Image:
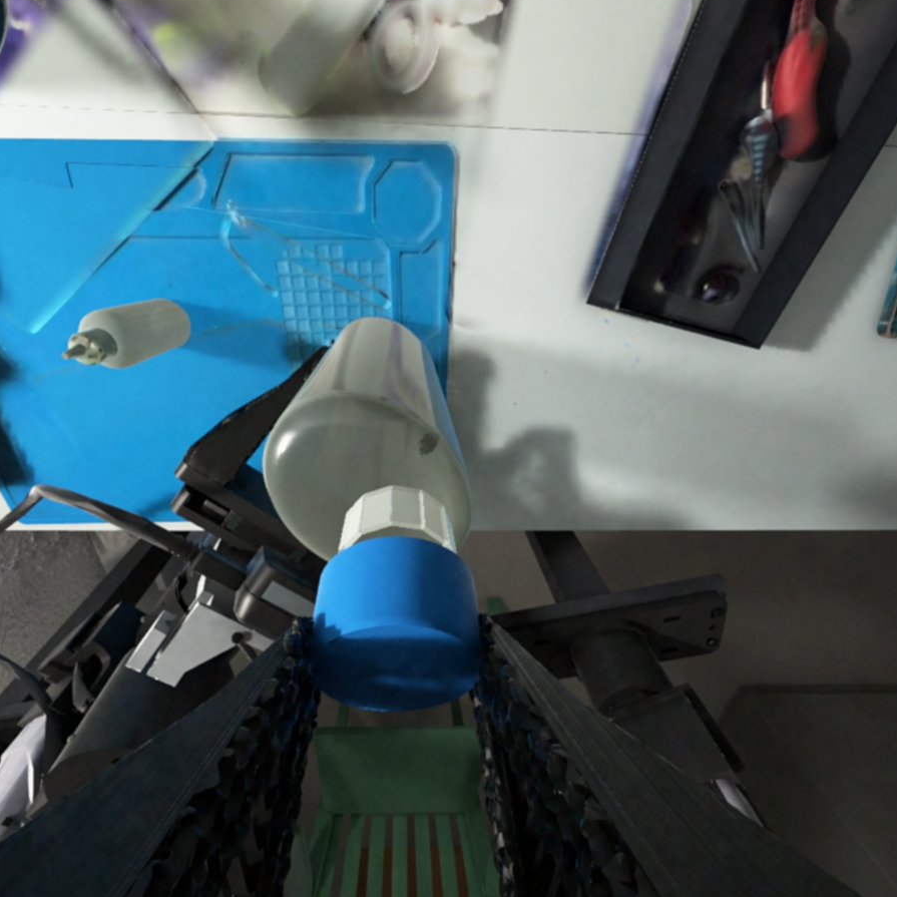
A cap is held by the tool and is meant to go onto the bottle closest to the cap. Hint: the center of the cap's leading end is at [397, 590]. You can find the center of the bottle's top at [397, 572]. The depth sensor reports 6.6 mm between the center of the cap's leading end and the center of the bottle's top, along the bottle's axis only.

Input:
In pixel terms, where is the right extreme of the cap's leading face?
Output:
[473, 590]

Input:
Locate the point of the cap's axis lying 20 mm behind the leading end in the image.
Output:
[396, 667]

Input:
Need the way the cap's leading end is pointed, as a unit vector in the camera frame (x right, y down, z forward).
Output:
[-0.03, -0.64, 0.77]

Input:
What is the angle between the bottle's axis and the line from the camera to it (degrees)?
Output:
41°

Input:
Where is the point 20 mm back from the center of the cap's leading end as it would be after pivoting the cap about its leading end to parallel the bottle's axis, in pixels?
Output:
[396, 657]

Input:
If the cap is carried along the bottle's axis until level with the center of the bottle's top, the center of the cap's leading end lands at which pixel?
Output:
[397, 572]

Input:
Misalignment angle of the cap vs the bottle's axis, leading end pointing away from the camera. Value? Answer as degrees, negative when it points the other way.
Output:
-10

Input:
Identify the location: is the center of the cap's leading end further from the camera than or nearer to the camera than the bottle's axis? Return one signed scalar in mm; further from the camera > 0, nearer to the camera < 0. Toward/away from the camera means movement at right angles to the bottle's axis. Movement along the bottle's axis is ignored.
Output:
0.0

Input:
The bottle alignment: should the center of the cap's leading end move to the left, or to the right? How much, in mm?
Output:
left, 0.1 mm
